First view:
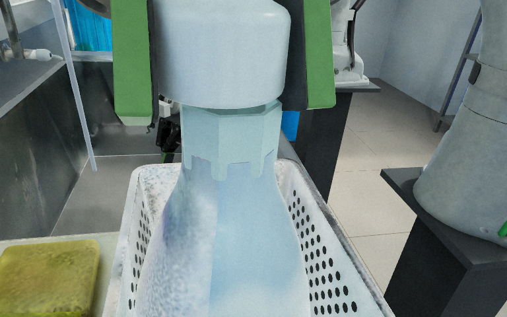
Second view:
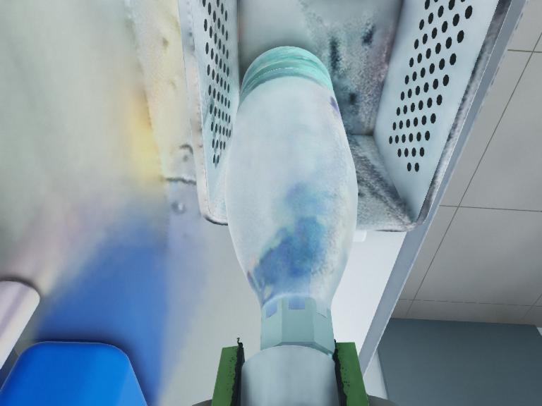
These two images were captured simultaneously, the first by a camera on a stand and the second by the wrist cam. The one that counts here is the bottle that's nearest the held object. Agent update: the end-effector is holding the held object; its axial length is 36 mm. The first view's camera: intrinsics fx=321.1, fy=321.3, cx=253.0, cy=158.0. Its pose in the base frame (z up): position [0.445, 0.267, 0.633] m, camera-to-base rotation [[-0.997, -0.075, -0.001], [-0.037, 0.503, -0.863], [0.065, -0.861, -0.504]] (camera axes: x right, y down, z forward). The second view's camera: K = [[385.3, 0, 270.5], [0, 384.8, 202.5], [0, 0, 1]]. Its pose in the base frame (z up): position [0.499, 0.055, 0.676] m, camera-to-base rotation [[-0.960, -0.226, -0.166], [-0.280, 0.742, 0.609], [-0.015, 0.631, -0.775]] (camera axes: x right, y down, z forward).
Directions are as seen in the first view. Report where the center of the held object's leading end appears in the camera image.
(219, 87)
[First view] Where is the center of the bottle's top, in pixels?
(230, 96)
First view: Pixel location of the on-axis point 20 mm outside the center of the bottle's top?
(232, 18)
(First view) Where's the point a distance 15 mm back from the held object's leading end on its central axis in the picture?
(220, 28)
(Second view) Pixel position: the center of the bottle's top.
(297, 361)
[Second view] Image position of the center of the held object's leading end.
(289, 369)
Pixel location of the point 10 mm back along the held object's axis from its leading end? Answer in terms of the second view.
(290, 397)
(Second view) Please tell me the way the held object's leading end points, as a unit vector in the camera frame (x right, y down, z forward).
[0.01, -0.63, 0.77]
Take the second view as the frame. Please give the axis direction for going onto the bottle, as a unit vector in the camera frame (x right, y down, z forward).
[0.01, -0.63, 0.78]
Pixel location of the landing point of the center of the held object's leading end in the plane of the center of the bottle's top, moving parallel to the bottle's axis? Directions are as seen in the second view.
(289, 361)
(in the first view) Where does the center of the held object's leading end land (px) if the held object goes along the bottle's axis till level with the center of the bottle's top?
(219, 97)
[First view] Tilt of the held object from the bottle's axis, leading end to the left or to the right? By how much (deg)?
1° left
